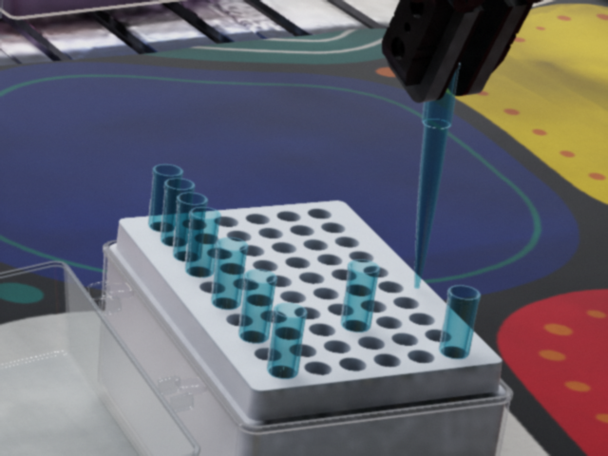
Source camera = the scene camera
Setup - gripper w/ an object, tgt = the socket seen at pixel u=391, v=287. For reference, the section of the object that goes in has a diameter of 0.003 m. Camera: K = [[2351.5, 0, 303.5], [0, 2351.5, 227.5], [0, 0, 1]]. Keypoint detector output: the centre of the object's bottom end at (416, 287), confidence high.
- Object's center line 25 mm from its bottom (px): (426, 210)
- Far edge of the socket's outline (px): (391, 281)
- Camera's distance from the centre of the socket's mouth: 69.8 cm
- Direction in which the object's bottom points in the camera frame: [-0.09, 0.92, 0.38]
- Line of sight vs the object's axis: 66.5°
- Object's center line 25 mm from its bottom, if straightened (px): (427, 211)
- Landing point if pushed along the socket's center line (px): (416, 288)
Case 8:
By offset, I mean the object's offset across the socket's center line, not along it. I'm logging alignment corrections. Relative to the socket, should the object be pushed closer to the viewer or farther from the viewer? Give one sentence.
It should be pushed closer to the viewer.
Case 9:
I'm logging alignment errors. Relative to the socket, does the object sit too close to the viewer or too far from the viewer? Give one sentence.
It sits too far from the viewer.
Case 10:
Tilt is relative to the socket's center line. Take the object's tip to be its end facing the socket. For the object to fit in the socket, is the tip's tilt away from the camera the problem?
No
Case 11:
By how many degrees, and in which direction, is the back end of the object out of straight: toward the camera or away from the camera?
2.1°, away from the camera
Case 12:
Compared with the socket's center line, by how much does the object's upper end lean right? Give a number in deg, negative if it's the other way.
-0.8
